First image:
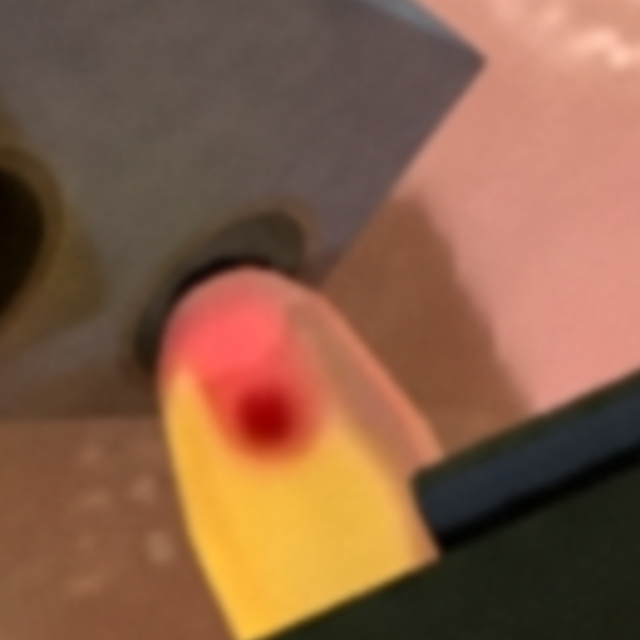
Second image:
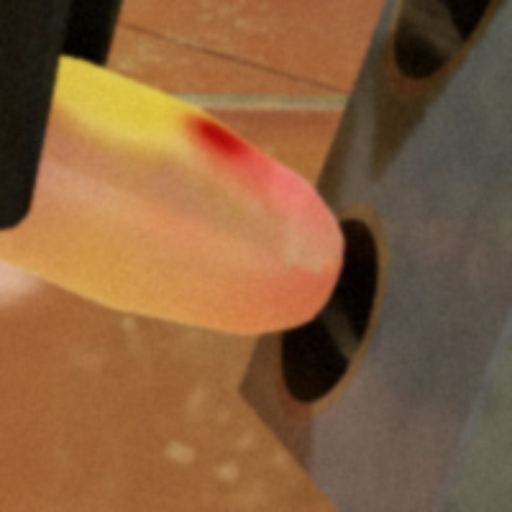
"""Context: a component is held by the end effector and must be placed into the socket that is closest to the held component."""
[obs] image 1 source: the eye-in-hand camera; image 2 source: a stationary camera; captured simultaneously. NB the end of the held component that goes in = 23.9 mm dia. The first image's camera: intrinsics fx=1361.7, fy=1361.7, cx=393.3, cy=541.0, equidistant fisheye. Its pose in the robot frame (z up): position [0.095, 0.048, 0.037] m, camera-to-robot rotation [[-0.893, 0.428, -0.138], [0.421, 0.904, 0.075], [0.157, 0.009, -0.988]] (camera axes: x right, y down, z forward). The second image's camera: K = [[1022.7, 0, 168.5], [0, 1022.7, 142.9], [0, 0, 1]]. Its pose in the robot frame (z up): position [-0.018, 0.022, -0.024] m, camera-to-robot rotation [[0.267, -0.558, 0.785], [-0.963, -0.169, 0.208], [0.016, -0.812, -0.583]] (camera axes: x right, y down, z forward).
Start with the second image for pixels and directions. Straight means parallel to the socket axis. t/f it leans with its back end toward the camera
false
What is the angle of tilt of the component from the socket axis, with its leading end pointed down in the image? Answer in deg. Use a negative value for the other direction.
4
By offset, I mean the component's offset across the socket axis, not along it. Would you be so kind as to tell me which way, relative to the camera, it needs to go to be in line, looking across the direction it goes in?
Away from the camera
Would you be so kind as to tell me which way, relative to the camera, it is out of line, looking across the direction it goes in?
Toward the camera
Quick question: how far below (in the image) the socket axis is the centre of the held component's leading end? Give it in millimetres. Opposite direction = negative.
-4
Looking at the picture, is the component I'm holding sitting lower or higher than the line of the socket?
higher
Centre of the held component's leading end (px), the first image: [216, 288]
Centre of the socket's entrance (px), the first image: [221, 297]
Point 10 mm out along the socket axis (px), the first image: [275, 354]
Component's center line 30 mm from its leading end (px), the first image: [329, 525]
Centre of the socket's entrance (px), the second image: [326, 308]
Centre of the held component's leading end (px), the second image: [335, 282]
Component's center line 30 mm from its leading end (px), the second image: [118, 192]
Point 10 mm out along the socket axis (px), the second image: [257, 285]
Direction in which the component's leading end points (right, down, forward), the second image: [0.92, 0.38, -0.06]
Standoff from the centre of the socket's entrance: 1 mm
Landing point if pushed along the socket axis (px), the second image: [342, 285]
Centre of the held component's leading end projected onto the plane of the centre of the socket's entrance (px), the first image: [210, 282]
